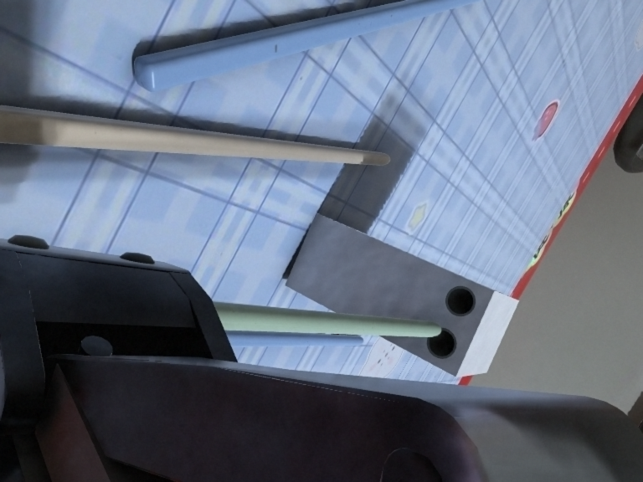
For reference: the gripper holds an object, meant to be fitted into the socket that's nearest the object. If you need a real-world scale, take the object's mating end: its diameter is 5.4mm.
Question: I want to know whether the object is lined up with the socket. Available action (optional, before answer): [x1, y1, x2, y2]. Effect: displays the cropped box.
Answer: [380, 290, 480, 390]
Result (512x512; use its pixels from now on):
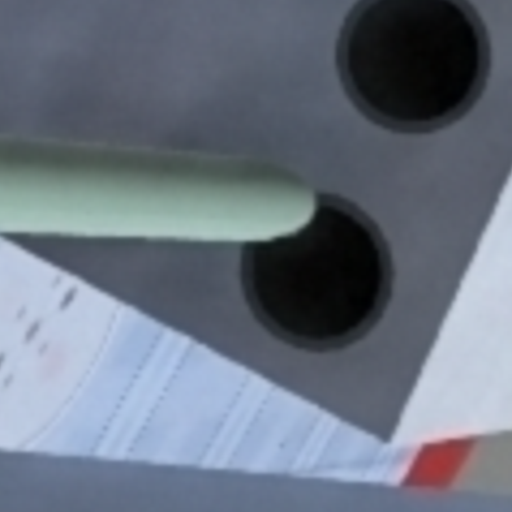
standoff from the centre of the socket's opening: 2 mm
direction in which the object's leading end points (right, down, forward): [0.72, 0.14, 0.68]
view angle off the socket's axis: 16.7 deg
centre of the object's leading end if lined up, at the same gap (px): (306, 271)
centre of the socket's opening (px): (315, 271)
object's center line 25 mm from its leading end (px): (63, 187)
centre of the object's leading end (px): (307, 202)
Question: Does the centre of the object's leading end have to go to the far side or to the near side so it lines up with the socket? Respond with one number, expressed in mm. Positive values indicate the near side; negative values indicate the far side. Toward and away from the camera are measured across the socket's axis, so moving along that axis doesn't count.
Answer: 0
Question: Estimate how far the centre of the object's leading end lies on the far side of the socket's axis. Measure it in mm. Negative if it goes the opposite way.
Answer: 0
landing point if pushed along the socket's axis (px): (316, 203)
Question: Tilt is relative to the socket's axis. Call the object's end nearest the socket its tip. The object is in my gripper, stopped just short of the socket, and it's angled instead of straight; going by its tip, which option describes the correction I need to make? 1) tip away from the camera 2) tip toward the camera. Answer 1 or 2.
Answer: 1
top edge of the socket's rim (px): (317, 204)
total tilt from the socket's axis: 17.7 deg
